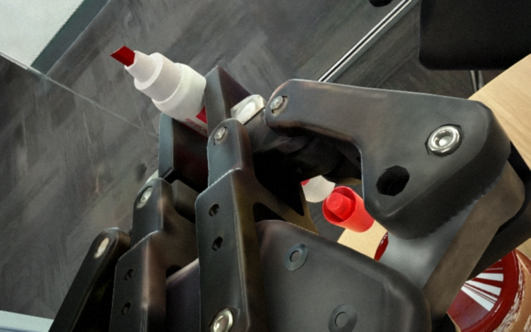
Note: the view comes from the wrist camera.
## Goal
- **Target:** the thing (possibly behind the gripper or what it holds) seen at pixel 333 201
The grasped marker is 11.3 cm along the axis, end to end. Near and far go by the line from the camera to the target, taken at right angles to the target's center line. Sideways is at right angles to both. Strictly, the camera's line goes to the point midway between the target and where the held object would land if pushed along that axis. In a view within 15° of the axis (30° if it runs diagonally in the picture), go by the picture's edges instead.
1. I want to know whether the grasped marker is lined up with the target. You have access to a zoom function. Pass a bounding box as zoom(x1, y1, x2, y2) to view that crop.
zoom(260, 150, 360, 250)
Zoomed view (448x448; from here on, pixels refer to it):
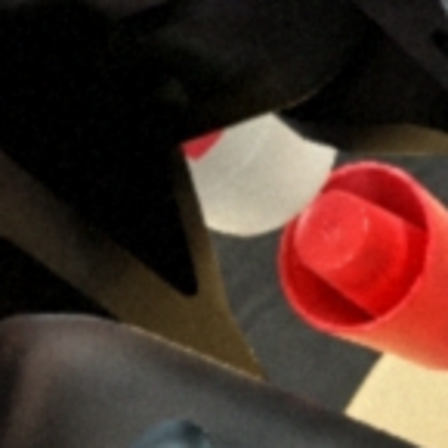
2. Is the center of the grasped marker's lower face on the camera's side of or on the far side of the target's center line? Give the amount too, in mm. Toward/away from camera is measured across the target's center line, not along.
far side, 1.6 mm
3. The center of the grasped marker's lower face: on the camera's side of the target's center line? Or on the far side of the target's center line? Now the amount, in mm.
far side, 1.6 mm
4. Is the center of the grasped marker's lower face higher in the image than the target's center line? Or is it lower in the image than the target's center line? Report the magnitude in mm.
higher, 3.0 mm
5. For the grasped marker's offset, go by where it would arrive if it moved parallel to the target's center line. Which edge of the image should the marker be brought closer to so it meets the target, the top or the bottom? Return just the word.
bottom
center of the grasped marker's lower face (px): (261, 151)
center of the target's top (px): (328, 230)
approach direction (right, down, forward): [0.61, 0.37, 0.70]
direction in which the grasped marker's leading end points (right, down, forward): [0.60, 0.37, 0.71]
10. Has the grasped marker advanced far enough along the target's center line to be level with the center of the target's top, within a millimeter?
no
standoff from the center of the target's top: 14.3 mm
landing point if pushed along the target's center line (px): (333, 199)
